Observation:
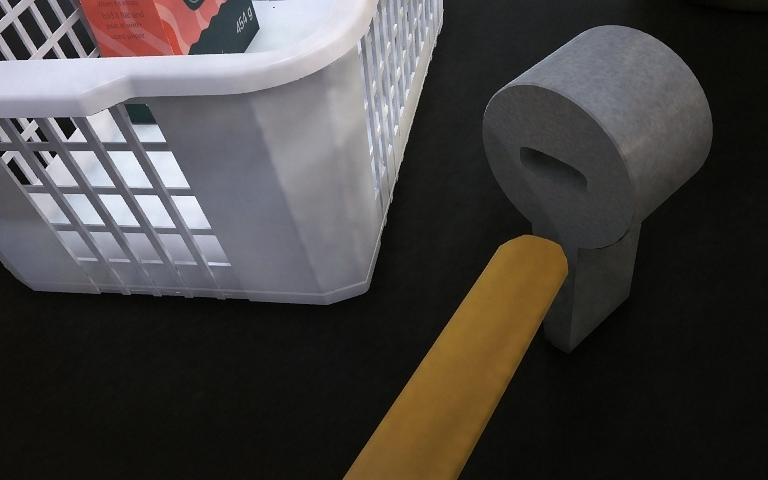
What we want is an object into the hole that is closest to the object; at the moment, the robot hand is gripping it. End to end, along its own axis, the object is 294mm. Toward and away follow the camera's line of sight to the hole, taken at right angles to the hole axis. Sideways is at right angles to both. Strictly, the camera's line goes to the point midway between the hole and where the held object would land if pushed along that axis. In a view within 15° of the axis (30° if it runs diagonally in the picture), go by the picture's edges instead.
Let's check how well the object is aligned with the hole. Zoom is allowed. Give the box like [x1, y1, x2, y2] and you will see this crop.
[300, 0, 720, 420]
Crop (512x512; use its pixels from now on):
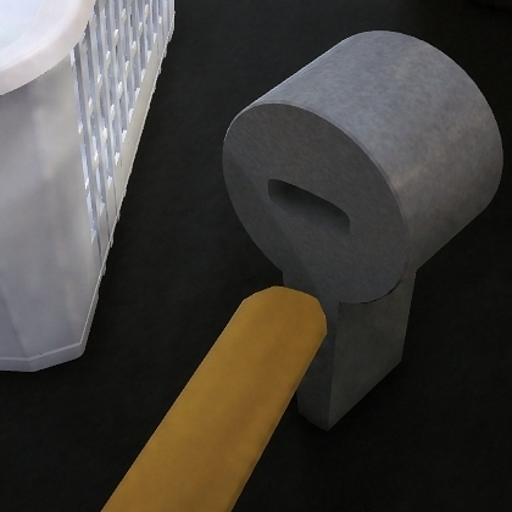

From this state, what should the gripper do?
Swing the object's rear end 15° up in the image and 7° away from the camera, pivoting on its leading end. Move the object 13.8 mm up in the image and 6.9 mm towards the camera. Then guide it straight in.
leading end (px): [294, 298]
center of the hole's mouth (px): [307, 207]
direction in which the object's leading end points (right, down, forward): [0.52, -0.68, 0.51]
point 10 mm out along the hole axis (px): [277, 230]
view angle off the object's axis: 53°
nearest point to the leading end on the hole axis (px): [267, 239]
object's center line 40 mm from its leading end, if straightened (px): [167, 406]
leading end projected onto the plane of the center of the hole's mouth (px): [333, 266]
